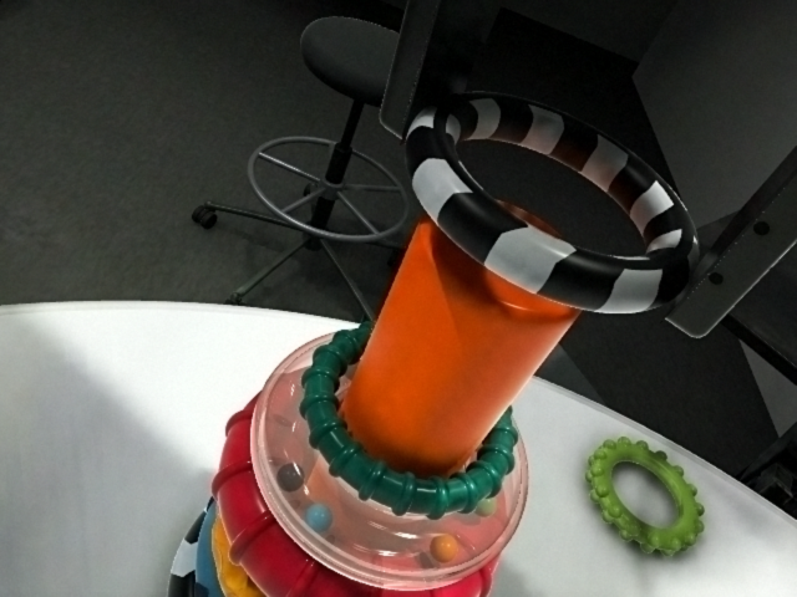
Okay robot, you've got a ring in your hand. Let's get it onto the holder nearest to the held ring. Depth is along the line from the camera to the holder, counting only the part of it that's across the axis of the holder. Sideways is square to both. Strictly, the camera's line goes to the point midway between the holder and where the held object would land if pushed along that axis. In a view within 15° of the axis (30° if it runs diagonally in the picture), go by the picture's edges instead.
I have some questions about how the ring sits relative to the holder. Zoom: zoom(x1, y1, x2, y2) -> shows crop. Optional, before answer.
zoom(347, 30, 797, 480)
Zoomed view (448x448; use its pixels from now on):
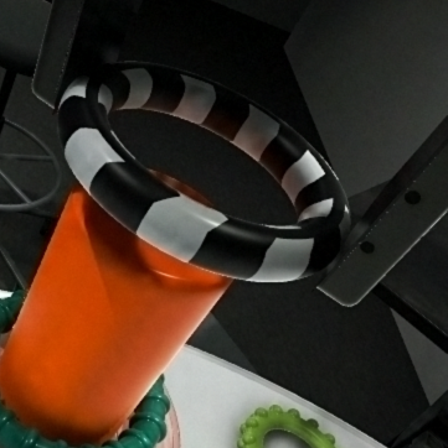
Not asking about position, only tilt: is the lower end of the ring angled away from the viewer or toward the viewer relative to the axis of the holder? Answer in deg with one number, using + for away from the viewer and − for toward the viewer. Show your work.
Lower end at (193, 182)
10 mm back along its center line: (217, 141)
If it were straight, that would be at (217, 141)
The difference has a component of 0.1 px toward the viewer
At about 2.2 px/mm, that's 0.1 / 2.2 = 0.0 mm
Its rear end leans asin(0.0 / 10) = 0° that way
So: 0
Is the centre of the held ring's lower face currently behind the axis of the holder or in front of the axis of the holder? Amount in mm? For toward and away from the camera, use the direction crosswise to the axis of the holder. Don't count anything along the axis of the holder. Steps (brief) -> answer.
Lower end at (193, 182), holder at (162, 215)
Gap along the axis ≈ 13.1 mm
Pushed straight on, it lands at (164, 230)
Its miss has a component of 12.3 px toward the viewer
Scale that way ≈ 2.46 px/mm
Offset = 12.3 / 2.46 = 5.0 mm
So: 5.0 mm in front
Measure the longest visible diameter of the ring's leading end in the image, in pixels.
293
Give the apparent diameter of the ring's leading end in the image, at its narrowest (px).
140
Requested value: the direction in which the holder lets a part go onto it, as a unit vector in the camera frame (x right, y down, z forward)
[-0.33, 0.70, 0.64]
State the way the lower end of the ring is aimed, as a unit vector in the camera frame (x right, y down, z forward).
[-0.33, 0.69, 0.64]
